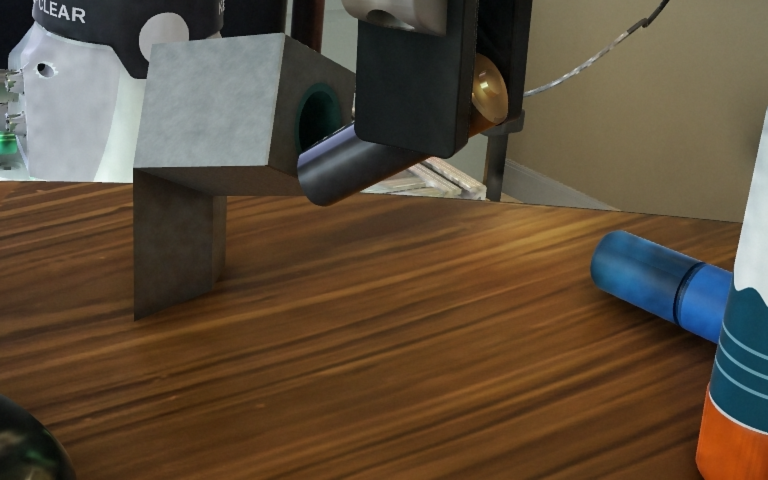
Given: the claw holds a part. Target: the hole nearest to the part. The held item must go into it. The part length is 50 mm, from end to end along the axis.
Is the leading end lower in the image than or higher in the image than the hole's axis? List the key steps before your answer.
Leading end at (316, 178), hole at (317, 126)
Gap along the axis ≈ 5.2 mm
Pushed straight in, it lands at (297, 178)
Its miss has a component of 51.8 px toward the bottom of the picture
Scale that way ≈ 4.57 px/mm
Offset = 51.8 / 4.57 = 11.3 mm
=> lower
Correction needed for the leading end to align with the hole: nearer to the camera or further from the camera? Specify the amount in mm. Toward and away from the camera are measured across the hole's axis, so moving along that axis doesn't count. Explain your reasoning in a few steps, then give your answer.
Leading end at (316, 178), hole at (317, 126)
Gap along the axis ≈ 5.2 mm
Pushed straight in, it lands at (297, 178)
Its miss has a component of 22.2 px nearer to the camera
Scale that way ≈ 2.69 px/mm
Offset = 22.2 / 2.69 = 8.3 mm
=> 8.3 mm further
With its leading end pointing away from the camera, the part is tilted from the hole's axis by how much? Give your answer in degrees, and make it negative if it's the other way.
6
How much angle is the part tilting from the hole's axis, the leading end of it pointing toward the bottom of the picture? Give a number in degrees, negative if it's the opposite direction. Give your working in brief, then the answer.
Leading end at (316, 178)
30 mm back along its center line: (418, 121)
If it were straight, that would be at (437, 176)
The difference has a component of 56.0 px toward the top of the picture
At about 4.99 px/mm, that's 56.0 / 4.99 = 11.2 mm
Its tail end leans asin(11.2 / 30) = 22° that way, so its leading end points toward the bottom of the picture
=> 22
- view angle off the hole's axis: 54 deg
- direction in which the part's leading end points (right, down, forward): [-0.71, 0.35, 0.61]
